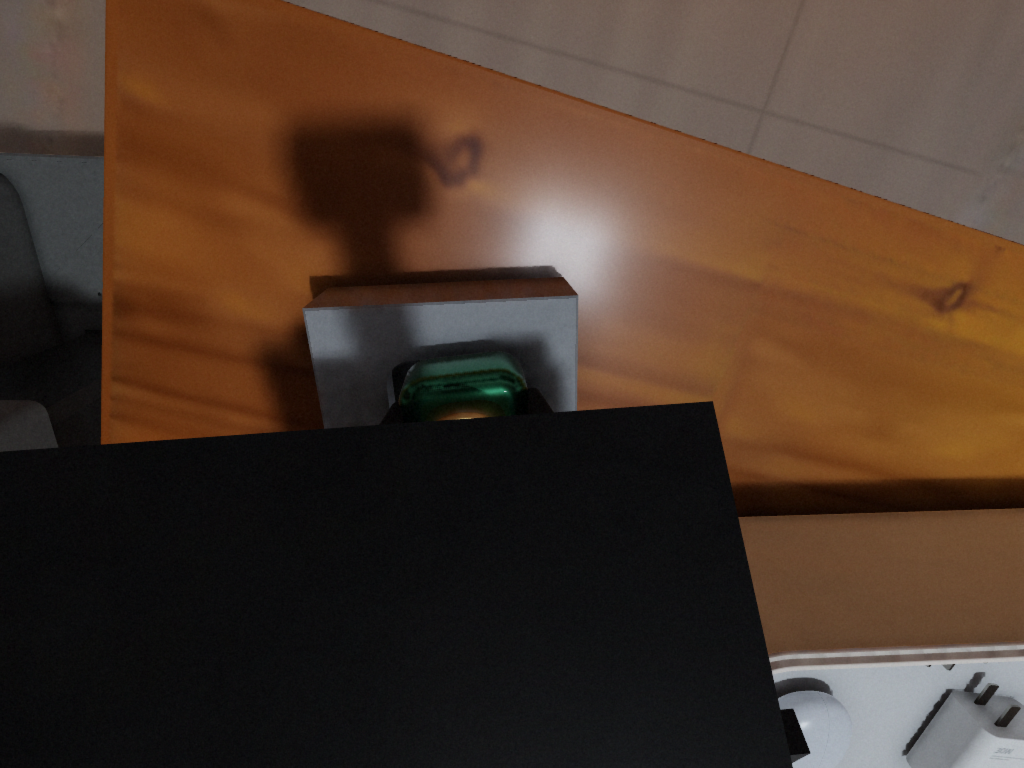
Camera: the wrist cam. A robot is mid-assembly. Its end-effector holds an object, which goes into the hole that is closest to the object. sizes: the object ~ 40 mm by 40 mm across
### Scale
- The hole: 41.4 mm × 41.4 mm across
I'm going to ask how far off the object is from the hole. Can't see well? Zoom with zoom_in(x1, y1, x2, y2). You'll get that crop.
zoom_in(320, 260, 580, 520)
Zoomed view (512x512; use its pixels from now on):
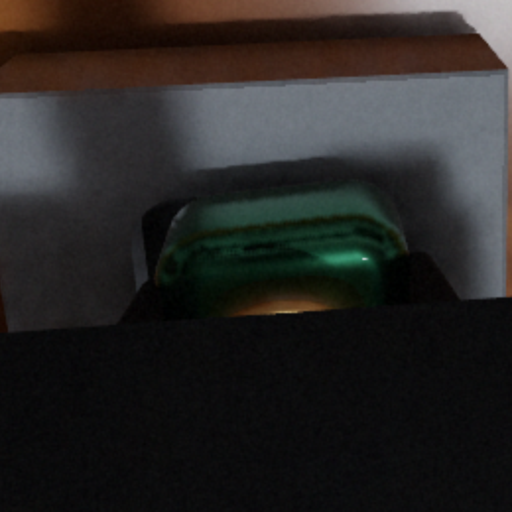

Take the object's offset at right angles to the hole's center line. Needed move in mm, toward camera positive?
-4 mm

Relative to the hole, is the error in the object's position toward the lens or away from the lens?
Toward the lens

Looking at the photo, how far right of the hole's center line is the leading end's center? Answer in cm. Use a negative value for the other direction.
+0.7

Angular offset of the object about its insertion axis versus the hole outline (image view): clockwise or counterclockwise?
counterclockwise
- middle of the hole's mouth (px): [255, 303]
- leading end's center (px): [293, 288]
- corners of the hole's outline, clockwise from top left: [125, 201], [365, 188], [373, 396], [152, 410]
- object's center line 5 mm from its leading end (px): [292, 300]
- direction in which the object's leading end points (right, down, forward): [-0.07, -0.37, 0.93]
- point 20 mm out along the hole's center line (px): [249, 355]
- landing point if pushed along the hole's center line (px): [293, 283]
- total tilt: 0.2 degrees
